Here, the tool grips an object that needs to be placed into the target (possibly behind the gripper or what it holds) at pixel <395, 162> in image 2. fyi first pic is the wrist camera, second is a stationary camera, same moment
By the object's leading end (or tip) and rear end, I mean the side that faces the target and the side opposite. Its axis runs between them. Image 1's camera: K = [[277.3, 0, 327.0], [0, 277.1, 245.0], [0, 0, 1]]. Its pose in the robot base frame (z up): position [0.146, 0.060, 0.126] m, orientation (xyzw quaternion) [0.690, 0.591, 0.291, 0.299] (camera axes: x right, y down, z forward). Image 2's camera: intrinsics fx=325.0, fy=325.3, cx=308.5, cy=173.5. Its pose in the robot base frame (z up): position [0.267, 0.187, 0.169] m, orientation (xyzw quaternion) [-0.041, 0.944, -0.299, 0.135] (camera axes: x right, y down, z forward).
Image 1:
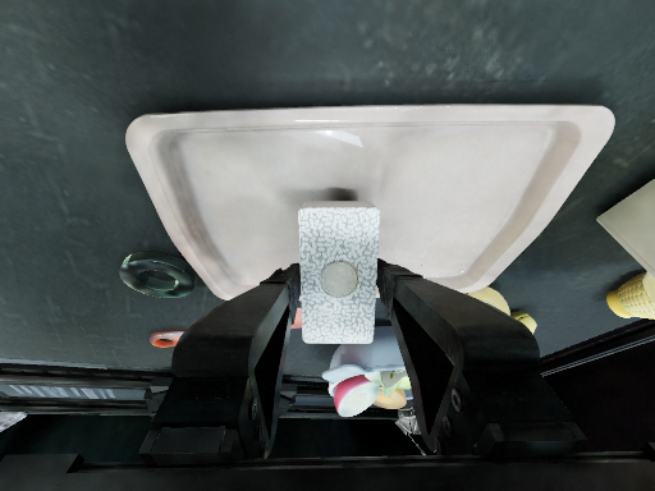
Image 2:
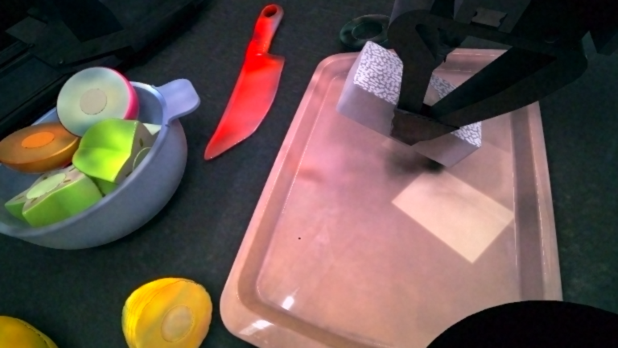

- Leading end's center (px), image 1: (337, 265)
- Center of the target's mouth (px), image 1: (356, 234)
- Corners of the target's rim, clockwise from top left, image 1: (123, 130), (601, 120), (475, 287), (219, 297)
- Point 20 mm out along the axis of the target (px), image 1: (360, 260)
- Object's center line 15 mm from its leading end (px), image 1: (338, 275)
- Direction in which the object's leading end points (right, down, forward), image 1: [0.01, -0.28, 0.96]
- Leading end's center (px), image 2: (399, 117)
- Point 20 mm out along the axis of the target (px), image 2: (394, 139)
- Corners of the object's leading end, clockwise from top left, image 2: (350, 68), (455, 122), (452, 169), (334, 111)
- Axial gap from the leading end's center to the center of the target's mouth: 23.7 mm
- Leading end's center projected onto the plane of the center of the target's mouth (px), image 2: (399, 145)
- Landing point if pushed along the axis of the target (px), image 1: (334, 234)

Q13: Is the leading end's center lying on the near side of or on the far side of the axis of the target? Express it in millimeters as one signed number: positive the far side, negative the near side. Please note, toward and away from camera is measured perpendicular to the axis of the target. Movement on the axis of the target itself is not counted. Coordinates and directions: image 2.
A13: 12.8

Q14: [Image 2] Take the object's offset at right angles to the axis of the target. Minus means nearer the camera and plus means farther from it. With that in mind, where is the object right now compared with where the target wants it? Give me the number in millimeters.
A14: +12.8 mm

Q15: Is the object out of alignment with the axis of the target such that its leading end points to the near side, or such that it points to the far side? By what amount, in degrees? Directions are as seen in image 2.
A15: 3 degrees to the far side

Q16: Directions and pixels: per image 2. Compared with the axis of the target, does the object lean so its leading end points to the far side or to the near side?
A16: Far side

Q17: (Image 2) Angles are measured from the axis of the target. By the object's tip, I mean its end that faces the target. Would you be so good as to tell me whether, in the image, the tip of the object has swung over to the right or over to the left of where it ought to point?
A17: It has swung 33° over to the left.

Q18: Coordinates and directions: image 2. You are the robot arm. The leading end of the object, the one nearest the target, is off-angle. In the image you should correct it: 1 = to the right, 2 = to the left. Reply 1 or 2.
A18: 1

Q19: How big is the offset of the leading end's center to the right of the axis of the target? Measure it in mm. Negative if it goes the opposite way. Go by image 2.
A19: 2.8
